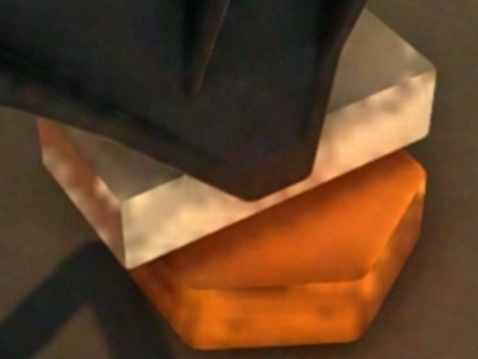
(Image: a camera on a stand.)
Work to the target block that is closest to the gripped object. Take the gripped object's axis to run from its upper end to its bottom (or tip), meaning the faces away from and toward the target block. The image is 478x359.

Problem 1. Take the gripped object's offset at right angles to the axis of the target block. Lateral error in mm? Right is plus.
-5 mm
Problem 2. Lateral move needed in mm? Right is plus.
5 mm
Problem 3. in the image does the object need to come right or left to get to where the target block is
right
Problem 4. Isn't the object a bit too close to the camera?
No
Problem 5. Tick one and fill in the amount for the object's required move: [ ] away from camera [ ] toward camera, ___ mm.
Toward camera, 4 mm
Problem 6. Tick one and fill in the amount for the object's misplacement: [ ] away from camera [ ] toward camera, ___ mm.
Away from camera, 4 mm
